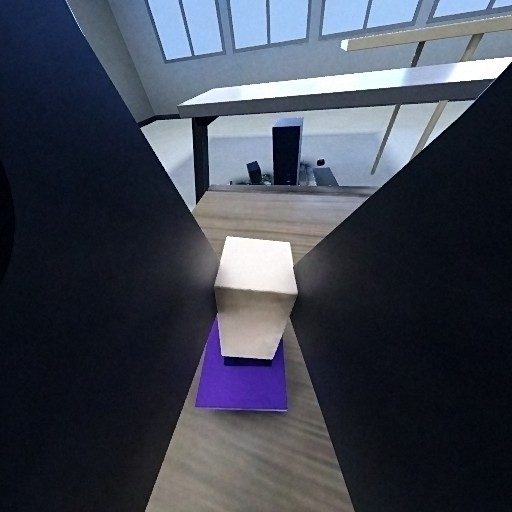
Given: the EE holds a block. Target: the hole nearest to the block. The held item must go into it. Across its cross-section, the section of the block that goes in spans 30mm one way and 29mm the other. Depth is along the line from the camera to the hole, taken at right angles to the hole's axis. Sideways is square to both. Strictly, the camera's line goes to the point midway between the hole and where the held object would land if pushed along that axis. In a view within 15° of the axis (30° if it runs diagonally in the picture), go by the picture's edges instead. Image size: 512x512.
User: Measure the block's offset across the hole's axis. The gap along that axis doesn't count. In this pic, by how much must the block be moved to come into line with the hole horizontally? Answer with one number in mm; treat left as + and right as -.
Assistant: +2.1 mm

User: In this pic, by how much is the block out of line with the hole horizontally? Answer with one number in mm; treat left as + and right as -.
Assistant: -2.1 mm

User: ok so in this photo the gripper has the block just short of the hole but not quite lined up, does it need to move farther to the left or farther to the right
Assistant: farther to the left

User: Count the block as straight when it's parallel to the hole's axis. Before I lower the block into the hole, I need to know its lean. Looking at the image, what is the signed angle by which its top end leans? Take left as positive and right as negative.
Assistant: -13°

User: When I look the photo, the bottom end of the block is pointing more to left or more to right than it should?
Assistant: left

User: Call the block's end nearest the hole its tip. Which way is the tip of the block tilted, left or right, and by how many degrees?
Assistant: Left, 13 degrees
